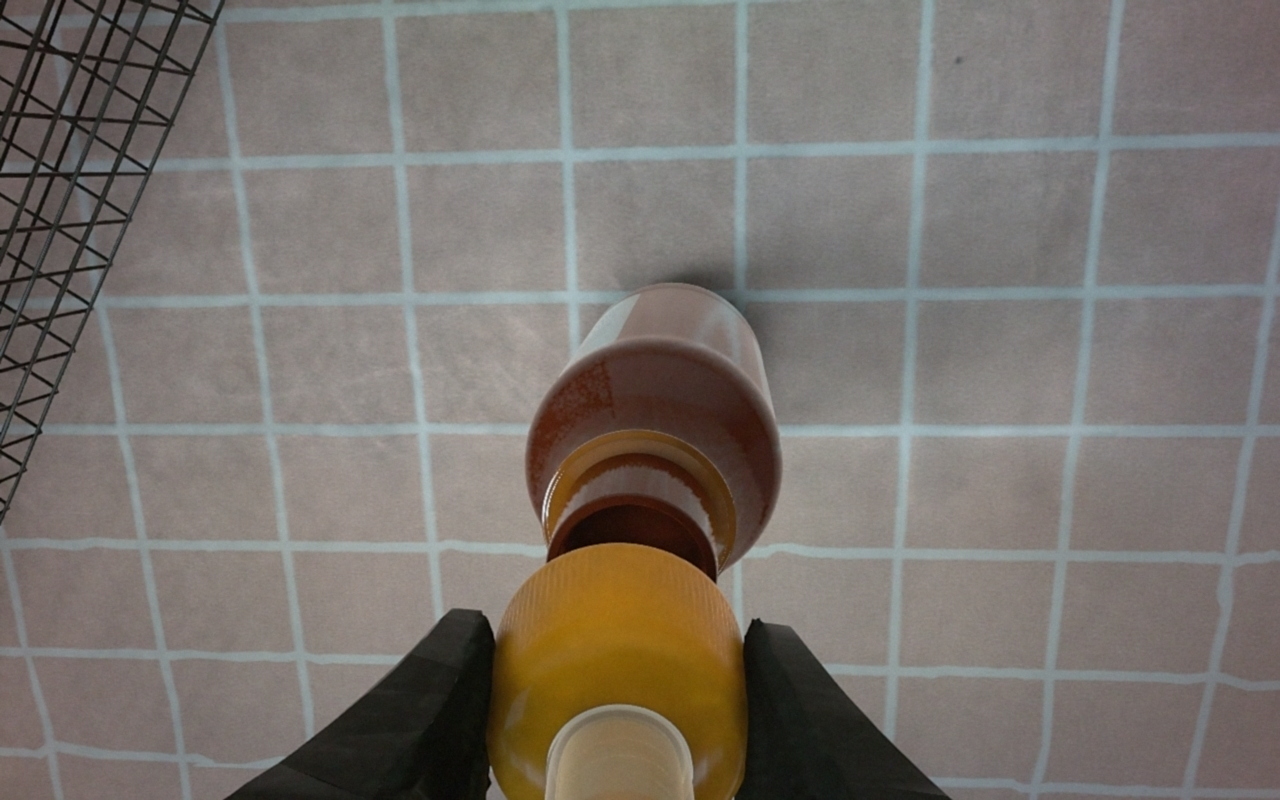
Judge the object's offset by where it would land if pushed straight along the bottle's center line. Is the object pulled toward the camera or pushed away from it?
pushed
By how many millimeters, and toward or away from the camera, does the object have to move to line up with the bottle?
5.3 mm toward the camera.
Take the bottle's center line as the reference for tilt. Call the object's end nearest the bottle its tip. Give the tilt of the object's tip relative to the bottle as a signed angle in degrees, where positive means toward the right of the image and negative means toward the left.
-5°
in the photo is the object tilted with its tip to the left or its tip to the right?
left
